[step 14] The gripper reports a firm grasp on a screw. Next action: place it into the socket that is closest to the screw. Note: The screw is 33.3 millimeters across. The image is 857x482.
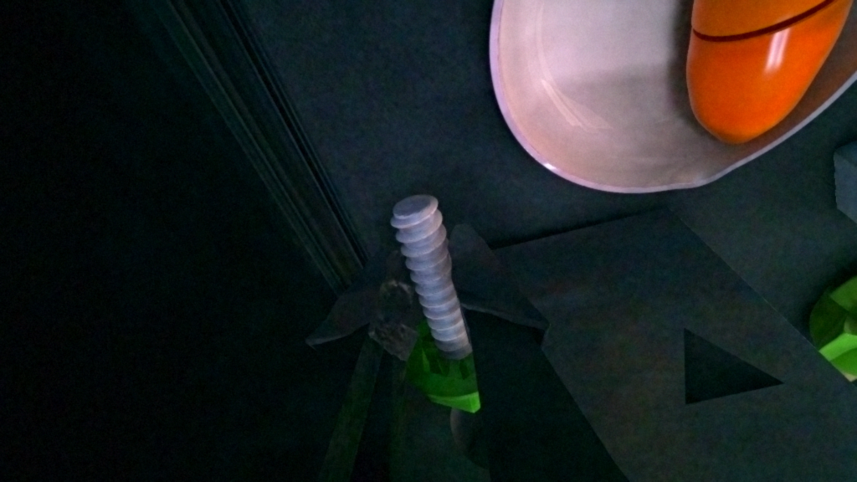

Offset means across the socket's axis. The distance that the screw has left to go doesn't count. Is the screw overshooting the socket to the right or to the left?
left

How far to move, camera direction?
2.1 mm toward the camera.

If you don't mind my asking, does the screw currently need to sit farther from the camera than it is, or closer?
closer

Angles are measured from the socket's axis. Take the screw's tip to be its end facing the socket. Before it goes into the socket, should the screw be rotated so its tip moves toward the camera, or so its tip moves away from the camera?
It should be rotated so its tip moves away from the camera.
